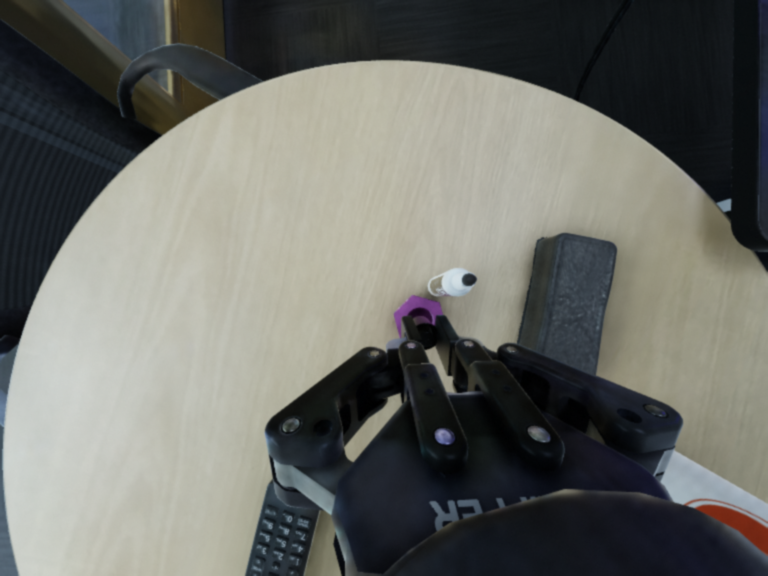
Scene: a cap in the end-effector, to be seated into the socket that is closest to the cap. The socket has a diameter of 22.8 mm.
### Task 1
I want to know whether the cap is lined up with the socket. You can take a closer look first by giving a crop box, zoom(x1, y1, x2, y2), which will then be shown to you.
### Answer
zoom(370, 270, 470, 370)
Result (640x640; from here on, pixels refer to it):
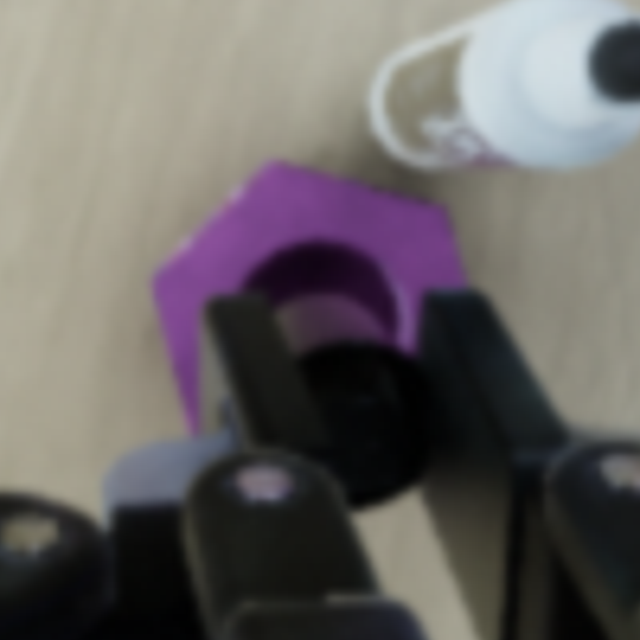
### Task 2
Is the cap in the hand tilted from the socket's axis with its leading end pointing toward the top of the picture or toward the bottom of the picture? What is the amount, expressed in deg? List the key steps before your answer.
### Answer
Leading end at (319, 356)
20 mm back along its center line: (347, 418)
If it were straight, that would be at (332, 381)
The difference has a component of 37.7 px toward the bottom of the picture
At about 9.8 px/mm, that's 37.7 / 9.8 = 3.8 mm
Its tail end leans asin(3.8 / 20) = 11° that way, so its leading end points toward the top of the picture
So: up, 11°
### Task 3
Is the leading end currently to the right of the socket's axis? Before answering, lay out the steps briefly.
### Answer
Leading end at (319, 356), socket at (320, 330)
Gap along the axis ≈ 18.7 mm
Pushed straight in, it lands at (309, 338)
Its miss has a component of 10.9 px left
Scale that way ≈ 8.0 px/mm
Offset = 10.9 / 8.0 = 1.4 mm
So: no
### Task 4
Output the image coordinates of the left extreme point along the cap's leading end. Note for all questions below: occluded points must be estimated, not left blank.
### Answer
(252, 357)
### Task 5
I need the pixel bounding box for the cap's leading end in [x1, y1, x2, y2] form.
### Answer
[252, 292, 386, 420]
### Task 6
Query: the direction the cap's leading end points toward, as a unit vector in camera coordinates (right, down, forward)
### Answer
[-0.01, -0.17, 0.99]
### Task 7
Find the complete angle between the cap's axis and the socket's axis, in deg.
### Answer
12°
